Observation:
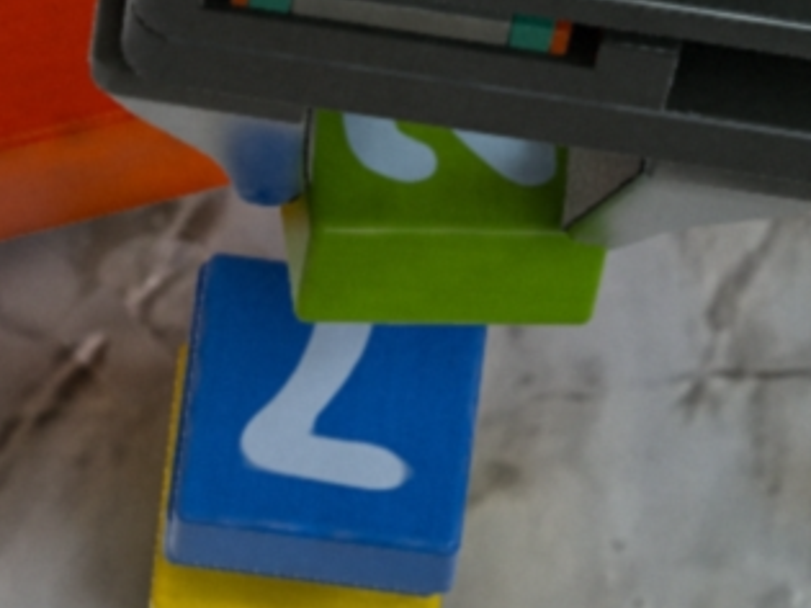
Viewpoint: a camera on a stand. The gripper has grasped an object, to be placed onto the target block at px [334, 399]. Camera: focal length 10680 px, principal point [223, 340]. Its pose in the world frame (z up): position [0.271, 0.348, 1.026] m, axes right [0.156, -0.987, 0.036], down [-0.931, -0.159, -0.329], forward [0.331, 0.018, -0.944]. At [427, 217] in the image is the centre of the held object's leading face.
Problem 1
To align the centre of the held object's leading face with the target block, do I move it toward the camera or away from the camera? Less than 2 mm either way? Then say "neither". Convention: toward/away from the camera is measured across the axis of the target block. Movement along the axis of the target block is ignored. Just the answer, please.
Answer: Toward
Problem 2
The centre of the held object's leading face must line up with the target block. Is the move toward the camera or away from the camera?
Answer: Toward
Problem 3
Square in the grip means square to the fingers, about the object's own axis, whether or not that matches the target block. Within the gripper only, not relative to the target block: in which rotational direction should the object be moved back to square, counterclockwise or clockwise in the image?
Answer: Clockwise
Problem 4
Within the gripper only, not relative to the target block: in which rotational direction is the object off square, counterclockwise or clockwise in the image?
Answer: Counterclockwise
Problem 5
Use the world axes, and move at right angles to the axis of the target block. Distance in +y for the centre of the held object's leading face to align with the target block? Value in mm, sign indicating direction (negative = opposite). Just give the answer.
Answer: 6
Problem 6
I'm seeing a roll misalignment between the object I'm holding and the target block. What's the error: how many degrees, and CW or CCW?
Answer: 10° CCW
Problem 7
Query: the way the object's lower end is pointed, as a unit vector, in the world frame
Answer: [-0.39, 0.03, -0.92]
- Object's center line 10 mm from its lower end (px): [441, 146]
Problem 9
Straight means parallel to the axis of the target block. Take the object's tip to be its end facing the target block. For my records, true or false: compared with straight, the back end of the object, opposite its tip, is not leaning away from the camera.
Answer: False
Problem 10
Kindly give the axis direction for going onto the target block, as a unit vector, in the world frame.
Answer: [0.00, 0.00, -1.00]
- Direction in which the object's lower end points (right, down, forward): [-0.12, 0.66, 0.74]
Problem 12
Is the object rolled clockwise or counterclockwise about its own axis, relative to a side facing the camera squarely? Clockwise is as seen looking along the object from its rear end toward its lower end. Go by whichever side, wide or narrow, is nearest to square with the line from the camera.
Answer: Counterclockwise
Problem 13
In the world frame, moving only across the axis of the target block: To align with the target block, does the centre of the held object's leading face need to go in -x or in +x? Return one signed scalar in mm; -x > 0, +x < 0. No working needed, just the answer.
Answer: 11
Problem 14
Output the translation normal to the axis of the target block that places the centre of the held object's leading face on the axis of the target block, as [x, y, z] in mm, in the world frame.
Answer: [-11.2, 6.1, 0.0]
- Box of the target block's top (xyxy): [175, 248, 492, 552]
